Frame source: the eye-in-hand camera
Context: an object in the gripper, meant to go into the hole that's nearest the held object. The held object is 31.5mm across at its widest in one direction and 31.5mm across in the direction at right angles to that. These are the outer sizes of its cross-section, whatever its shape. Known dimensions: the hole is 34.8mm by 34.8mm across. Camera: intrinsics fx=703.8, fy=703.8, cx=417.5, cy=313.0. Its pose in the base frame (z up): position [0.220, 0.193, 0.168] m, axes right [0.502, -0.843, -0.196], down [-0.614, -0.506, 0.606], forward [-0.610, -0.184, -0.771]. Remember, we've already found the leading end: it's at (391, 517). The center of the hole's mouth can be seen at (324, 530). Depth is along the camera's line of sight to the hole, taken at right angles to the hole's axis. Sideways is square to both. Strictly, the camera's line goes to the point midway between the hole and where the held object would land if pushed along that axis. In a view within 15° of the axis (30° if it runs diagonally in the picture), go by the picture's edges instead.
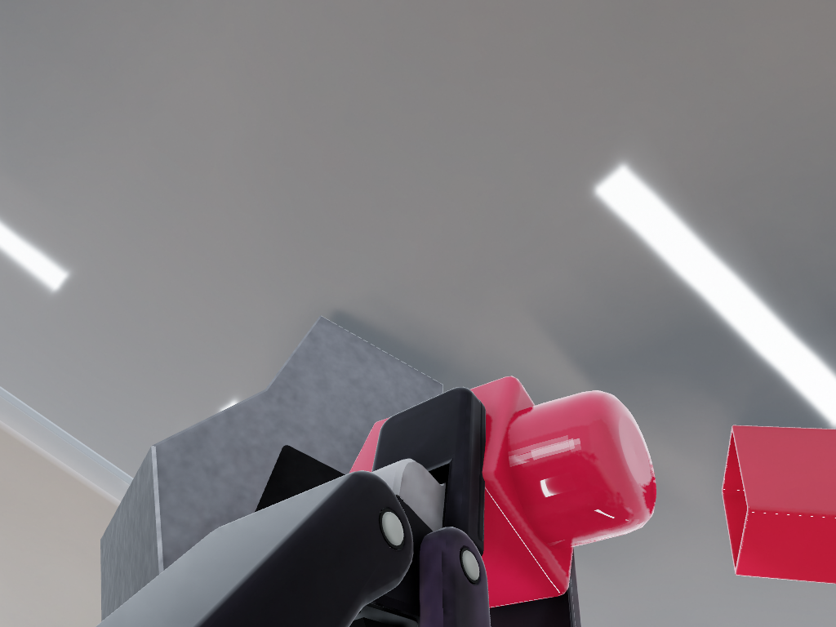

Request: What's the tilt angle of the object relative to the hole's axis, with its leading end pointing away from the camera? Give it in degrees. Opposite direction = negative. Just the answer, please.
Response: -11
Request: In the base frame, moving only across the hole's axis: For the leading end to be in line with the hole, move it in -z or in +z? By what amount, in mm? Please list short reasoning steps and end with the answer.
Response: Move down in the image ≈ -8.5 mm, along [0.00, -0.91, 0.41]
Move away from the camera ≈ 0.3 mm, along [0.00, -0.41, -0.91]
z: -8.5 × 0.41 + 0.3 × -0.91 = -3.8 mm
Final answer: -z, 3.8 mm
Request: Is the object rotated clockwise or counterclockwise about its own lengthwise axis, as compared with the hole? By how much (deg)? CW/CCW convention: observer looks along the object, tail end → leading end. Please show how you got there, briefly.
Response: Across its leading end, its midline runs from (351, 465) to (428, 565)
Matched to the hole, that would run from (348, 474) to (430, 556)
So it's rolled about 9° clockwise
Final answer: clockwise, 9 degrees
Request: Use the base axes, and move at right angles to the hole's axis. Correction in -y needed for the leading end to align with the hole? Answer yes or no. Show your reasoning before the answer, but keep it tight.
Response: Move down in the image ≈ -8.5 mm, along [0.00, -0.91, 0.41]
Move away from the camera ≈ 0.3 mm, along [0.00, -0.41, -0.91]
y: -8.5 × -0.91 + 0.3 × -0.41 = 7.6 mm
Final answer: no
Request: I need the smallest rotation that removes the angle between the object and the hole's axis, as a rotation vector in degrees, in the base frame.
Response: [0, 0, 25]
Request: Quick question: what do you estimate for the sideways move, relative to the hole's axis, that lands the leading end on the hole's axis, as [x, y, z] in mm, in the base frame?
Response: [0.0, 7.6, -3.8]
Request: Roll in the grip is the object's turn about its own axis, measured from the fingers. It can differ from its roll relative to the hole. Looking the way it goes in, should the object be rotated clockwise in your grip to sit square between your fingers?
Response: No
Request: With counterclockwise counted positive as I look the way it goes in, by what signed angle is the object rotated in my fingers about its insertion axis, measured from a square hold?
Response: -8°
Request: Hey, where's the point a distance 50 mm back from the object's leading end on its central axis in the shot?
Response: (600, 462)
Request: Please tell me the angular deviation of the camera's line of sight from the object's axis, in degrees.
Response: 54 degrees
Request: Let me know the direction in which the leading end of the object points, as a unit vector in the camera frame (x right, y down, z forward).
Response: [-0.81, 0.35, 0.48]
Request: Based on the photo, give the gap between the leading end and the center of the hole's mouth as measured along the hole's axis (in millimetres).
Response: 22.3 mm
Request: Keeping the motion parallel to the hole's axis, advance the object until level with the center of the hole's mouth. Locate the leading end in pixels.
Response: (347, 557)
